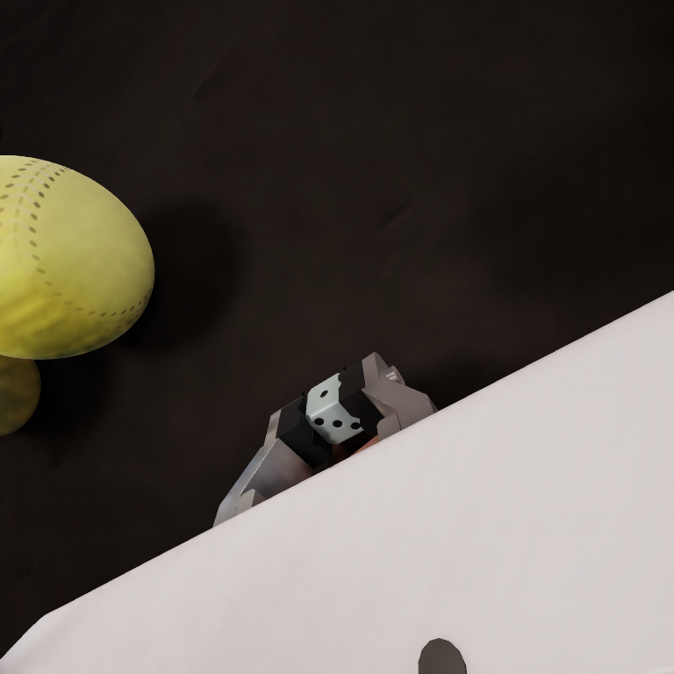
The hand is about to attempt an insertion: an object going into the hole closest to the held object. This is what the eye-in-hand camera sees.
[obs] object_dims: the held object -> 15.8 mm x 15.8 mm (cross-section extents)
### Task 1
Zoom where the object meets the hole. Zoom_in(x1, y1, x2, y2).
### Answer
zoom_in(290, 390, 430, 530)
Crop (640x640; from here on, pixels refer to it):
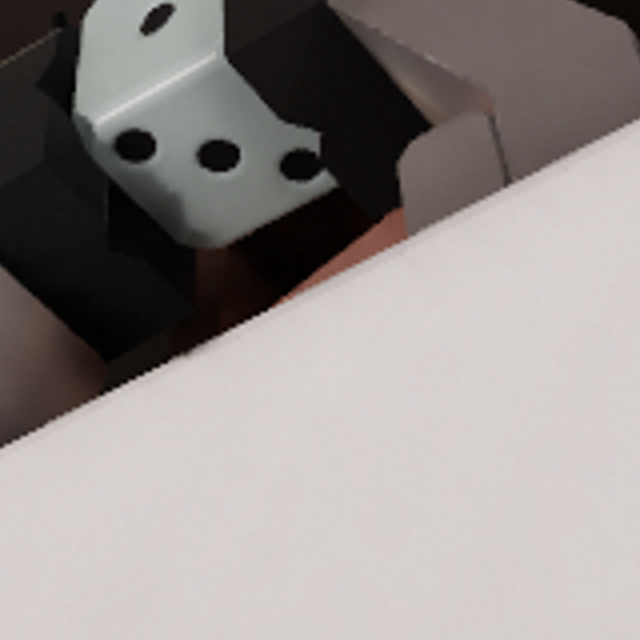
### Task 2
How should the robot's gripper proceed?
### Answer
Swing the object's back end 17° further from the camera, pivoting on its leading end. Twist it 9° anticlockwise, as seen from its back end. Move the object 0.0026 m to the left. Then push it straight in.
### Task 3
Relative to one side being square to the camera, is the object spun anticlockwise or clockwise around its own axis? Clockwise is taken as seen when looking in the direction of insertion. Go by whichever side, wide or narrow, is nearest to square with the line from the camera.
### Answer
Clockwise
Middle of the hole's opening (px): (303, 225)
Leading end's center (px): (278, 148)
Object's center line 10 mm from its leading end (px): (201, 66)
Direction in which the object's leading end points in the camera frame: [0.58, 0.71, 0.39]
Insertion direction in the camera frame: [0.66, 0.74, 0.10]
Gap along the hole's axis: 0.0058 m
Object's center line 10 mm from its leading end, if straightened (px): (192, 55)
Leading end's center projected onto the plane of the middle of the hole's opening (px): (327, 202)
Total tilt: 17°
